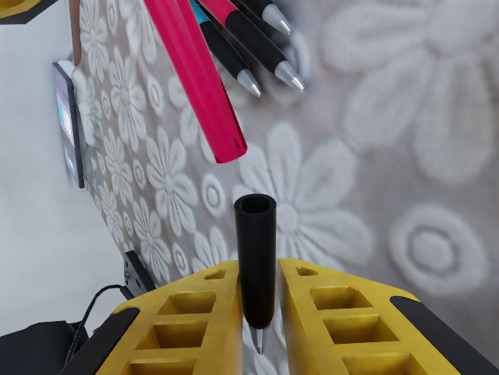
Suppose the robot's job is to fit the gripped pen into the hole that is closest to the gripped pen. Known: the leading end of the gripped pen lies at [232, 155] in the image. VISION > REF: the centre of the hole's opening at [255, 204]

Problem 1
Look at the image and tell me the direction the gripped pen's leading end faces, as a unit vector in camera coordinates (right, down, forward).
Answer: [0.36, 0.86, 0.35]
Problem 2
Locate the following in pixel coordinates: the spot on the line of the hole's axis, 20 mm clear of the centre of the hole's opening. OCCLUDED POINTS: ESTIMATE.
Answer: [253, 122]
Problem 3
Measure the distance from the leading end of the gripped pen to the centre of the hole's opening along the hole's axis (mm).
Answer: 13.9
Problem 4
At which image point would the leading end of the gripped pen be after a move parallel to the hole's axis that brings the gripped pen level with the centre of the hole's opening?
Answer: [236, 211]
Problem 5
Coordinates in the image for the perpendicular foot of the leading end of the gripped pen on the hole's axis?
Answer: [254, 149]
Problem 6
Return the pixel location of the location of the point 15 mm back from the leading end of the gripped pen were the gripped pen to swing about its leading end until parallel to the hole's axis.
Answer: [227, 80]
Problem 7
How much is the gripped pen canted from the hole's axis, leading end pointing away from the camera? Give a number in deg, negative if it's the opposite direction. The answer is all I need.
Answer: -7
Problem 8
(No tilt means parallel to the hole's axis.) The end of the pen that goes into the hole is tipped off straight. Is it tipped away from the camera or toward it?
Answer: toward
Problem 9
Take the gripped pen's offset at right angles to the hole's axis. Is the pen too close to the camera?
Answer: Yes.
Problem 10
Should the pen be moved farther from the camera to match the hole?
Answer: Yes
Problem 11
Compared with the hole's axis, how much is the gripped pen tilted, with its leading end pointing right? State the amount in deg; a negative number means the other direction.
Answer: 19
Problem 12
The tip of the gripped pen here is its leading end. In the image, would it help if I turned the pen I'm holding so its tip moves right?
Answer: No
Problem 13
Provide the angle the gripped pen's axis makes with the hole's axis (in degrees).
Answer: 20
